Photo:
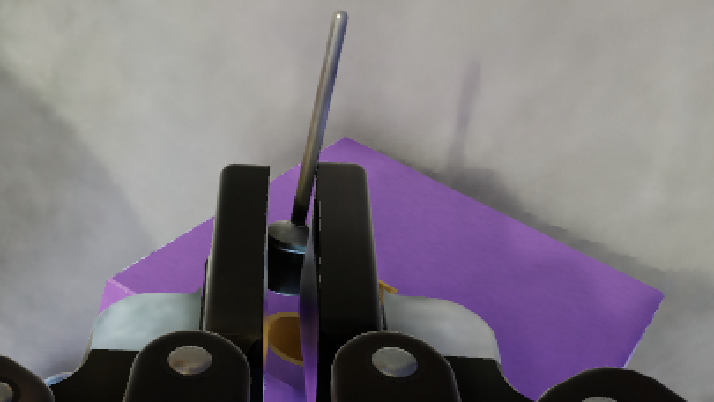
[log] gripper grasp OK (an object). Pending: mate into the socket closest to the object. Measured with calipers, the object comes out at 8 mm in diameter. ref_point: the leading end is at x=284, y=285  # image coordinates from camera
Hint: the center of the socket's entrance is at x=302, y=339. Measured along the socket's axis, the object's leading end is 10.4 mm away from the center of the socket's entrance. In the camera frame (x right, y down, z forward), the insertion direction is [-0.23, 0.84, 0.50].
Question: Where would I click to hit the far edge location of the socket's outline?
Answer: x=308, y=320
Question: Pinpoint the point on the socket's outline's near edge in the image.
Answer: x=296, y=359
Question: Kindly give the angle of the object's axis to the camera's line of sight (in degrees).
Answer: 66°
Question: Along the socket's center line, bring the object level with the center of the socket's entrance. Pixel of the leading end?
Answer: x=265, y=344
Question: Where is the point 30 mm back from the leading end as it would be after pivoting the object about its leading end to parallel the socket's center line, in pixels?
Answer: x=348, y=90
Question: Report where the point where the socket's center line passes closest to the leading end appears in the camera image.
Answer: x=322, y=281
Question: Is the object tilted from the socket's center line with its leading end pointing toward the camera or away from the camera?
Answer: Toward
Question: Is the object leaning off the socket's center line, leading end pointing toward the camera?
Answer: Yes
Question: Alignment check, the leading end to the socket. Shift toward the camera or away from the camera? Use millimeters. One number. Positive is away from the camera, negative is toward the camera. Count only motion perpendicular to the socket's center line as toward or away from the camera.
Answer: 4.3
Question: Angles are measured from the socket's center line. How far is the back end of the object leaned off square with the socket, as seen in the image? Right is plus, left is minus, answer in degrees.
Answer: -6°
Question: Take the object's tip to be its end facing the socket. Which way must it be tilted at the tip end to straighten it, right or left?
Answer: left
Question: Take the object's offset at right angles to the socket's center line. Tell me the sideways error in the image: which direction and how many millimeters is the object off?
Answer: Left, 4.8 mm
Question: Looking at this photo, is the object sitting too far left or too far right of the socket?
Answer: It's sitting too far left.
